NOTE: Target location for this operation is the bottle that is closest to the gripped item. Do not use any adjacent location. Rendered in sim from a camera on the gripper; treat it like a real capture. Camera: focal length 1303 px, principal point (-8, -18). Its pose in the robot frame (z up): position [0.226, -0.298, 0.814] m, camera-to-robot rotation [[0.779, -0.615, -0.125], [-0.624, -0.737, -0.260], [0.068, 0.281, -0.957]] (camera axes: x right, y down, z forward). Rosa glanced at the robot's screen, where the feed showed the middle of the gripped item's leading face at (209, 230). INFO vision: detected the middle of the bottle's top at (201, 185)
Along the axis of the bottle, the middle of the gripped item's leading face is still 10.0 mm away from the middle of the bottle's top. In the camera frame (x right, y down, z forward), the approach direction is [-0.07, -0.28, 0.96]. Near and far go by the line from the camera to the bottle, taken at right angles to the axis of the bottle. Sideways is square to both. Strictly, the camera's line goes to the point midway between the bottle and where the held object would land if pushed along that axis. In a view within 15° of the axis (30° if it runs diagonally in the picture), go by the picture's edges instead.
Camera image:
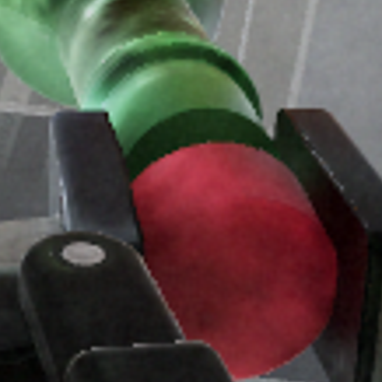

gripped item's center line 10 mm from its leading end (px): (228, 277)
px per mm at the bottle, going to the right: 7.9
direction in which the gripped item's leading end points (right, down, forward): [-0.06, -0.35, 0.93]
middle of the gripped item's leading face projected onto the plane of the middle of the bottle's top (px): (191, 194)
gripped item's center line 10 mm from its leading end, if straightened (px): (229, 271)
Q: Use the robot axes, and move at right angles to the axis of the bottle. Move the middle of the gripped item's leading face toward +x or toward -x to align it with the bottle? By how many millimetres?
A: +x, 1.7 mm
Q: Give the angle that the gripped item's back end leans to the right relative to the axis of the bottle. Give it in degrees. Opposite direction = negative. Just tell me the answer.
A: -2
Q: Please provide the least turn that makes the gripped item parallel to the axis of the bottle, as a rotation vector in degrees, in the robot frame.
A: [-3, 3, 0]
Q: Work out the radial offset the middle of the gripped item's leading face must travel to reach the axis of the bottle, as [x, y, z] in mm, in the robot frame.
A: [1.7, 0.2, 0.0]
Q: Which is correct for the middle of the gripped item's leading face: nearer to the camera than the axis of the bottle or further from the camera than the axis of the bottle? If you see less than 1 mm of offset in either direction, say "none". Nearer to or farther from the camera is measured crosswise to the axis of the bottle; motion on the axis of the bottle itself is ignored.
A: none
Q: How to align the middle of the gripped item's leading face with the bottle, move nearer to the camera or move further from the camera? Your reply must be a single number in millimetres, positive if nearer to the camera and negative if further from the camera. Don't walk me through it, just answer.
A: 0.5
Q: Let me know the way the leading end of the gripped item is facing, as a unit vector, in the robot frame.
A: [0.05, 0.06, -1.00]
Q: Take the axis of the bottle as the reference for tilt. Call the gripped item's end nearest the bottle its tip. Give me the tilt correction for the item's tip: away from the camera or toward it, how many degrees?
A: Away from the camera, 4°
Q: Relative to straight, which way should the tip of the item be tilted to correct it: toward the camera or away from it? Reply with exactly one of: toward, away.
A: away
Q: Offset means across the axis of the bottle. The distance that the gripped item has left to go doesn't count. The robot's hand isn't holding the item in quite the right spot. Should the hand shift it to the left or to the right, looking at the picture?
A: It should shift it to the right.
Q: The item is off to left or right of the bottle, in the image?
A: Left
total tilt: 4°
